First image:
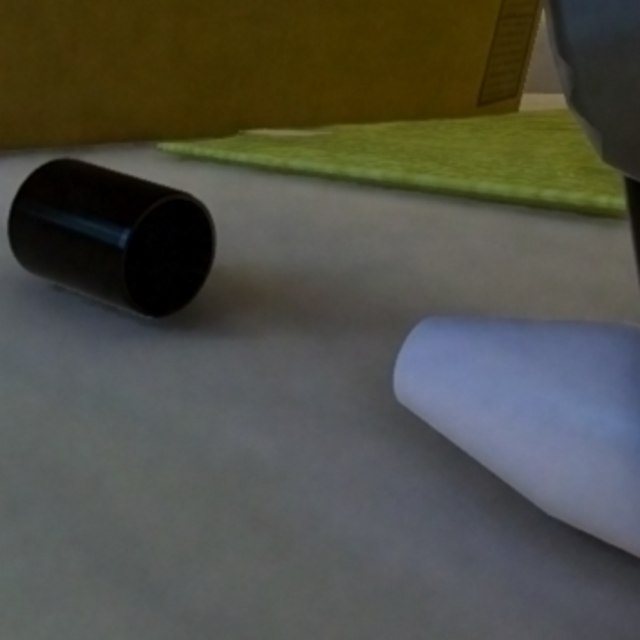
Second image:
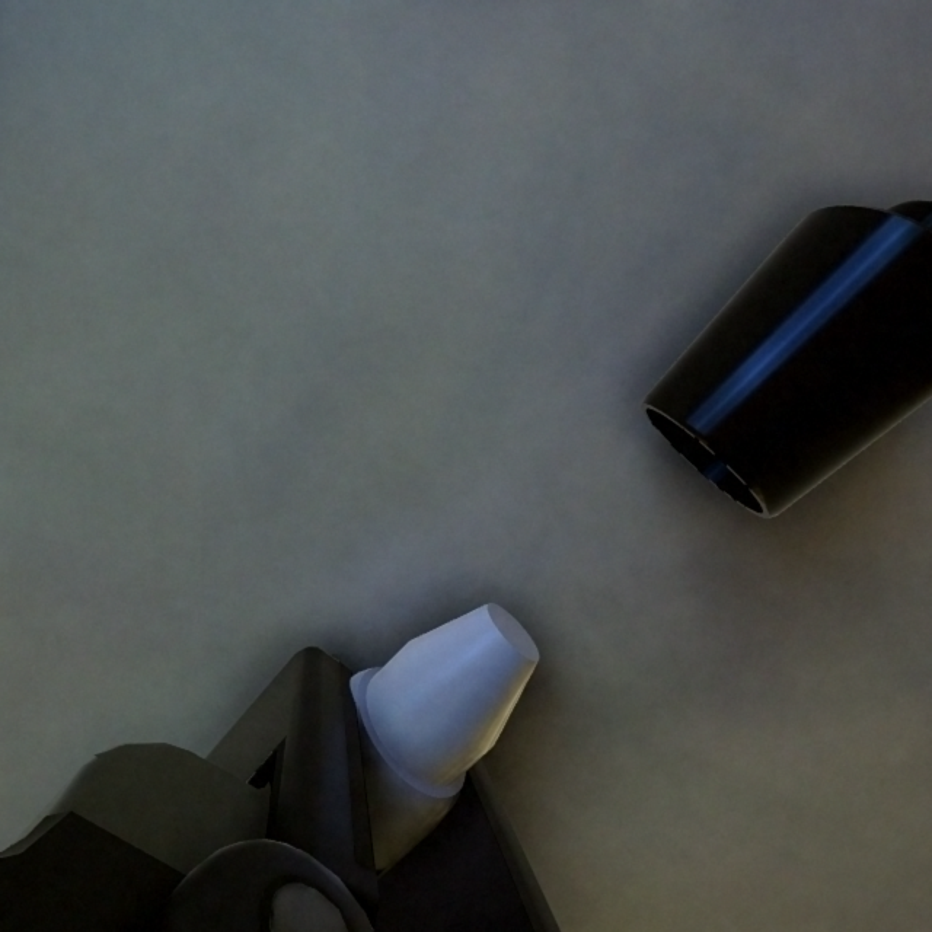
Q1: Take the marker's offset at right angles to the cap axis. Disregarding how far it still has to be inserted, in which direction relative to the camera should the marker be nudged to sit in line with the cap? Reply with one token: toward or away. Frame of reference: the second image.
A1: toward
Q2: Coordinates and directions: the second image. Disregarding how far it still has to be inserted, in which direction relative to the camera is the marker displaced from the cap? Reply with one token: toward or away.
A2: away
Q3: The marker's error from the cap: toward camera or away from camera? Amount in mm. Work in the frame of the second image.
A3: Away from camera, 2 mm.
